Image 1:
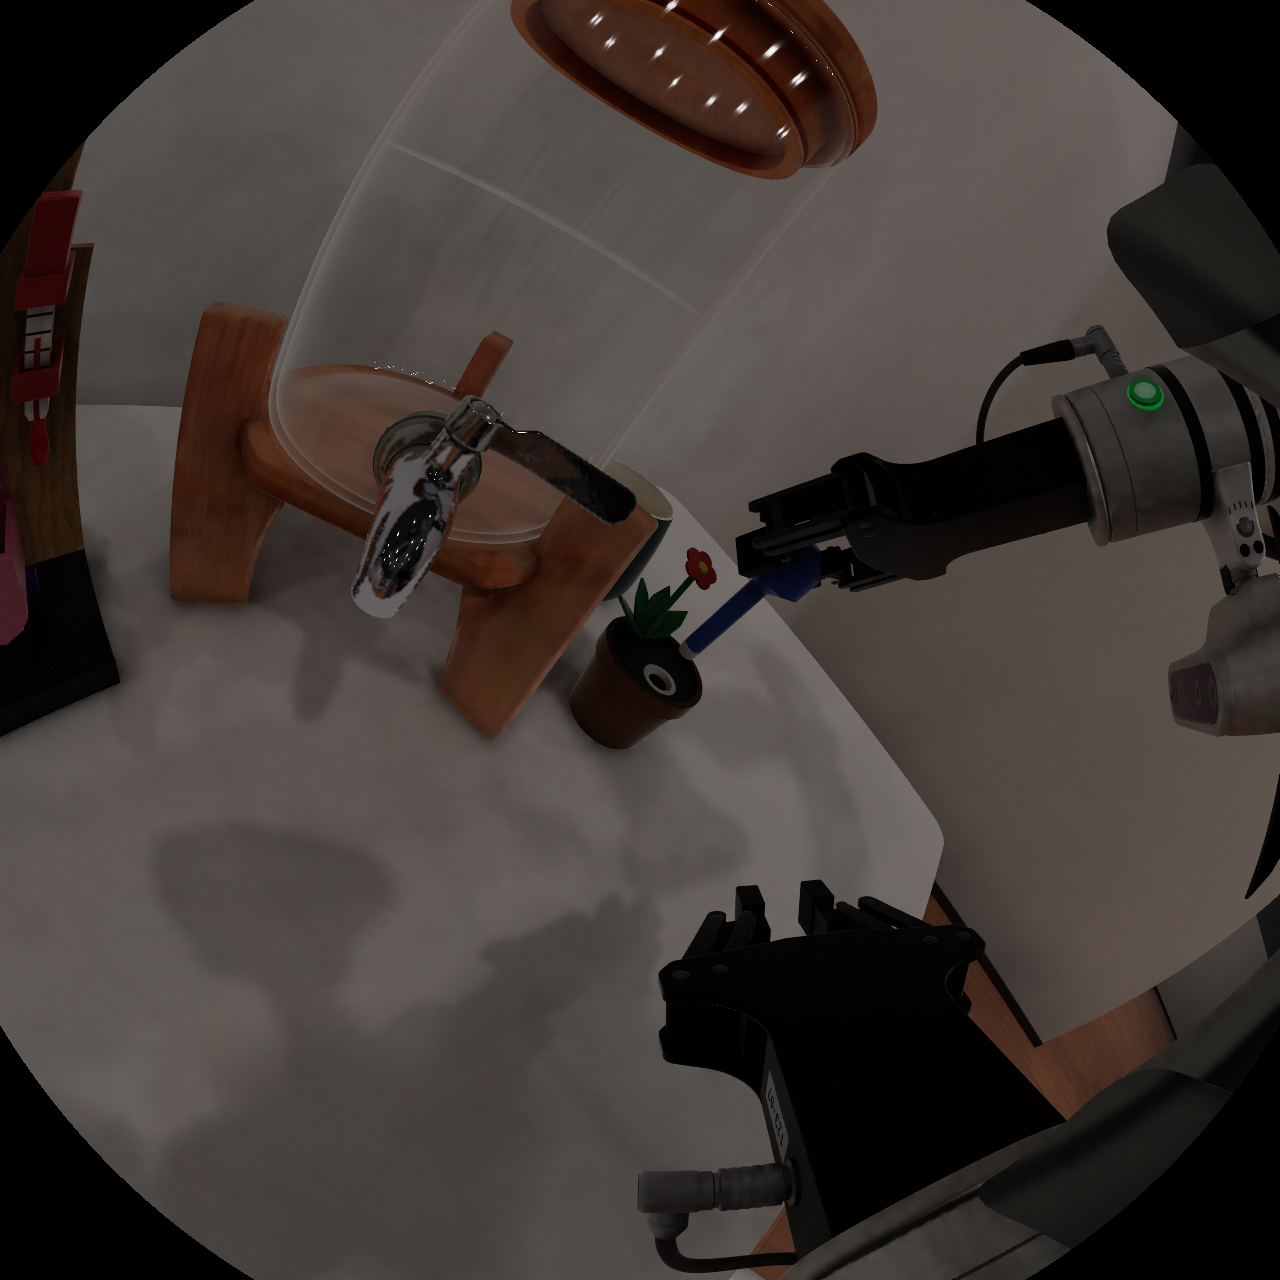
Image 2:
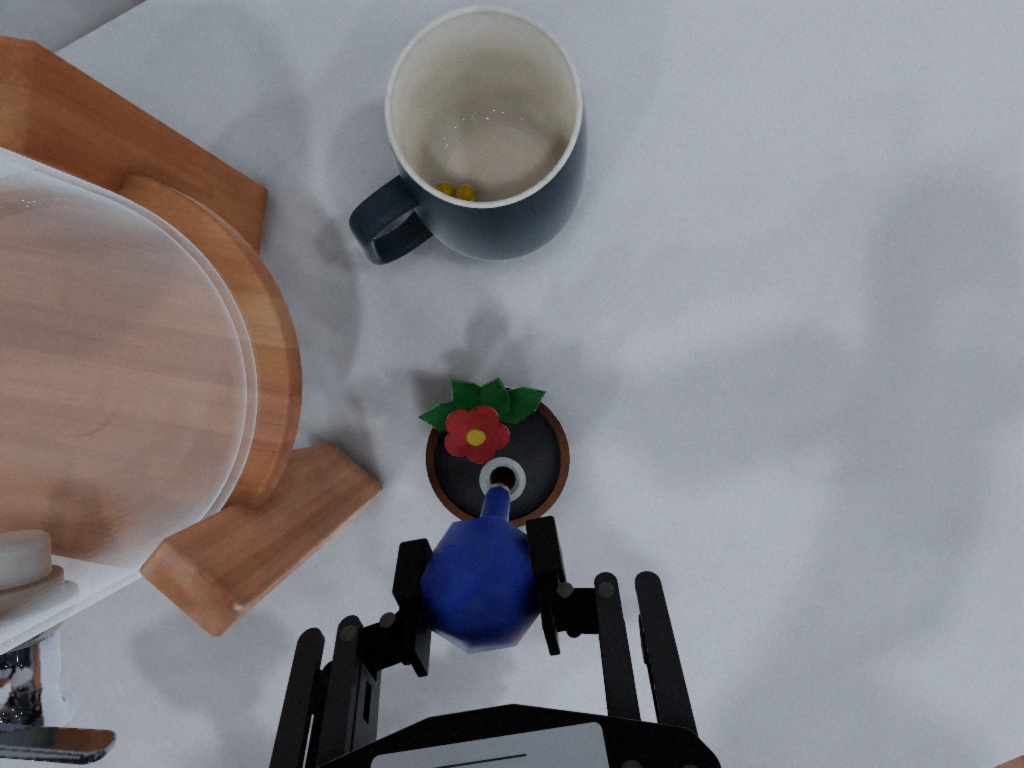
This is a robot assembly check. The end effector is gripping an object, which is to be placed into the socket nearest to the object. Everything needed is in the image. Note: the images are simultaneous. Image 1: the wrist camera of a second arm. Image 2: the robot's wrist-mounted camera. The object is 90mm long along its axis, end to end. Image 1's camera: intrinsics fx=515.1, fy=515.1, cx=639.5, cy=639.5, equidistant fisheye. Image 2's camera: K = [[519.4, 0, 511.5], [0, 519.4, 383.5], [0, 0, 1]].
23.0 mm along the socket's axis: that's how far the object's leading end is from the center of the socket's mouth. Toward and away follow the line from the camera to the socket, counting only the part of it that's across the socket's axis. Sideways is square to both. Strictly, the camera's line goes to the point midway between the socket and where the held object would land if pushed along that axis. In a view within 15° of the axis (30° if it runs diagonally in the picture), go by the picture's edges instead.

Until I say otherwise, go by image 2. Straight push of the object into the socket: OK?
No. Swing the object's rear end 5° up in the image, pivoting on its leading end. Then push it straight in.
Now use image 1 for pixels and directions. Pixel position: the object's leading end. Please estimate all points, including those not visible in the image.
(685, 653)
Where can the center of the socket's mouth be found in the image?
(660, 679)
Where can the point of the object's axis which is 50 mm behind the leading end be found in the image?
(749, 594)
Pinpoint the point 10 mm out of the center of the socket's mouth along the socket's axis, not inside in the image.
(670, 668)
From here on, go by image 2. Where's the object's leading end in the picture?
(498, 492)
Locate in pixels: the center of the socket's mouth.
(502, 480)
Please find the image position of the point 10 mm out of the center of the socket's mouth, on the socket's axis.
(501, 485)
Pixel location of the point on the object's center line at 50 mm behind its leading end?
(489, 544)
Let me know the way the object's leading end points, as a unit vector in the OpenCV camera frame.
[0.04, -0.14, 0.99]
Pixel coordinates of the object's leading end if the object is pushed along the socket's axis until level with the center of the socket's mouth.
(502, 480)
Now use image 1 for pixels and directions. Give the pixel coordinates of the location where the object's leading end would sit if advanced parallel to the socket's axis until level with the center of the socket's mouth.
(659, 679)
